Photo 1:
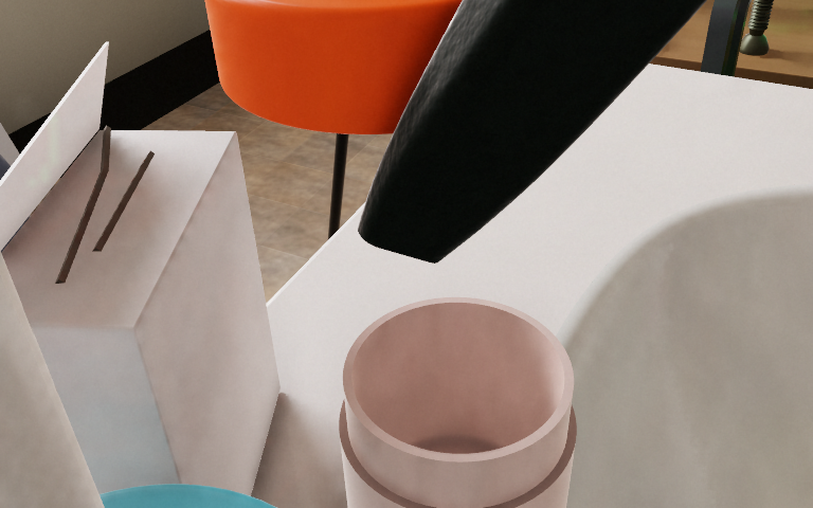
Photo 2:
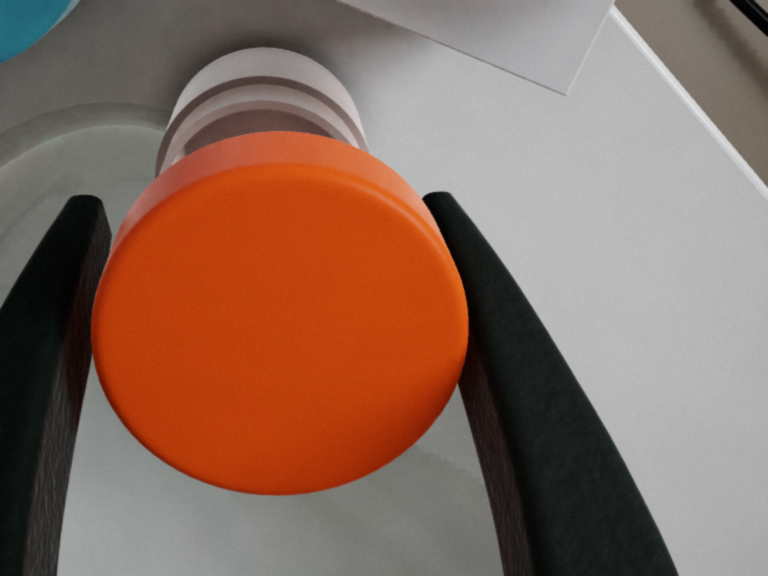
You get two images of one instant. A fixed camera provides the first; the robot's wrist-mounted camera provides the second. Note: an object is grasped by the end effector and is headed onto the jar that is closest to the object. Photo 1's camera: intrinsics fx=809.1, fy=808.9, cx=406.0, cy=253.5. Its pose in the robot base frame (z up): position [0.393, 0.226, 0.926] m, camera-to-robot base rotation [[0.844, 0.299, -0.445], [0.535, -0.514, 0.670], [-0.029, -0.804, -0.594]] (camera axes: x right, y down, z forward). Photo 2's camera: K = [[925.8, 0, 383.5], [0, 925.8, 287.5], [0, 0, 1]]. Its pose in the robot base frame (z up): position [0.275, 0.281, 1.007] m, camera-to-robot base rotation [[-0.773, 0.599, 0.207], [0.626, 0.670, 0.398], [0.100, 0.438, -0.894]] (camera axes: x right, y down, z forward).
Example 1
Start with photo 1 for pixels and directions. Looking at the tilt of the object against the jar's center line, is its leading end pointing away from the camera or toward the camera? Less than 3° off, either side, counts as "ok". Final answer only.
ok
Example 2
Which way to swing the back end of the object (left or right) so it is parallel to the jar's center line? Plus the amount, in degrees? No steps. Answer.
right, 1°
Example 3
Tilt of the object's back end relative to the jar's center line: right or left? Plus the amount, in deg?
left, 1°
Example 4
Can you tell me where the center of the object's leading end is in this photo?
[385, 60]
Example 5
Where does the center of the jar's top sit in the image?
[457, 370]
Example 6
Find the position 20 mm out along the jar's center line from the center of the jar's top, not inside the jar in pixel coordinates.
[458, 300]
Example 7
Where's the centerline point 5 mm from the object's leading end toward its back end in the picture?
[383, 31]
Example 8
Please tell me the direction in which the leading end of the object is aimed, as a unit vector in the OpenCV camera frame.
[0.04, 0.81, 0.58]
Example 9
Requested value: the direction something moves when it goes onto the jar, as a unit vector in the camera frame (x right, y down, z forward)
[0.03, 0.80, 0.59]
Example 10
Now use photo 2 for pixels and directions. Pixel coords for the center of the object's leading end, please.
[282, 295]
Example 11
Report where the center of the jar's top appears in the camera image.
[264, 205]
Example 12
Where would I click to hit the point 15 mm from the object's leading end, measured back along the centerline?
[284, 340]
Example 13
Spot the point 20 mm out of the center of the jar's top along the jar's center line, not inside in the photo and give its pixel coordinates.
[263, 238]
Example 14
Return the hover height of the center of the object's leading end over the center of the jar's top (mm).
72.1 mm
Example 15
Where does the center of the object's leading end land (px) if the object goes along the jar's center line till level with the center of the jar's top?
[281, 157]
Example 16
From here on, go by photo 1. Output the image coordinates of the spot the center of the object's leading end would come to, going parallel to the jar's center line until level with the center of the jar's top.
[400, 369]
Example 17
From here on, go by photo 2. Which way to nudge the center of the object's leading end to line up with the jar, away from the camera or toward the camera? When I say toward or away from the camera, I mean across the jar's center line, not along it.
away
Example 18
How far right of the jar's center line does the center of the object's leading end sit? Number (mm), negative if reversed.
+3.7
